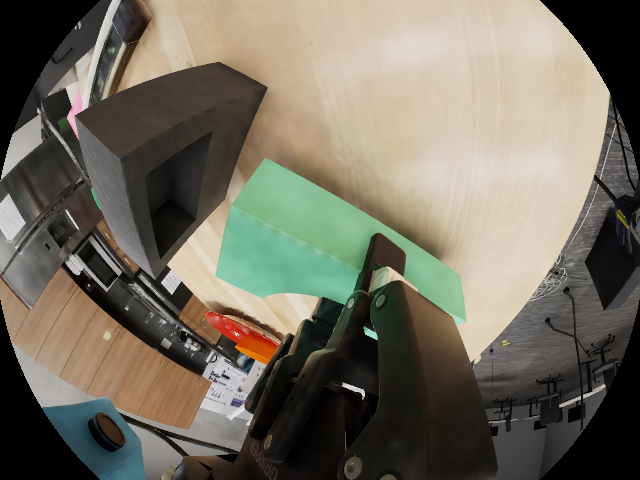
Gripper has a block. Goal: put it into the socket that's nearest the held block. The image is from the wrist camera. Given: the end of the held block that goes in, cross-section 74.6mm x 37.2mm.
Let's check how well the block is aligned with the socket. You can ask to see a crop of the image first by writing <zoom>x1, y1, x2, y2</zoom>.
<zoom>30, 40, 330, 340</zoom>
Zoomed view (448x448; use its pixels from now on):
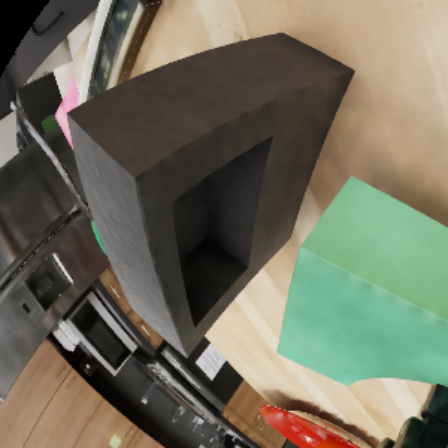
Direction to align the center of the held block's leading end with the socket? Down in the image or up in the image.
down
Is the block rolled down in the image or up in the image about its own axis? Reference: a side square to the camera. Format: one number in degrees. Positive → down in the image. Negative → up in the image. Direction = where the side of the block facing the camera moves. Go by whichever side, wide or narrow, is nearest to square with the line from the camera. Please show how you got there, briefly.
Across its leading end, its midline runs from (282, 314) to (323, 243)
Square to the camera, that would run from (283, 320) to (326, 232)
So it's rolled about 34° up in the image
Answer: -34
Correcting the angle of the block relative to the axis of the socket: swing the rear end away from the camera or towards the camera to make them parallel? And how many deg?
towards, 2°
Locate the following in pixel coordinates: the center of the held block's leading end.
(304, 276)
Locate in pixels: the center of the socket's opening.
(221, 245)
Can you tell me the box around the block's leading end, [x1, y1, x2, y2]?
[274, 174, 351, 353]
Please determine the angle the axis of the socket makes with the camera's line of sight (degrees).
67°
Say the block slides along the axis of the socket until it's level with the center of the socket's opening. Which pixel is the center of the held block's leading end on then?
(238, 228)
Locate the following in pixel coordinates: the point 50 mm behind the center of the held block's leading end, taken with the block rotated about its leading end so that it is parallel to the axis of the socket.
(413, 349)
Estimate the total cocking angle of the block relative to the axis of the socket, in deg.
8°
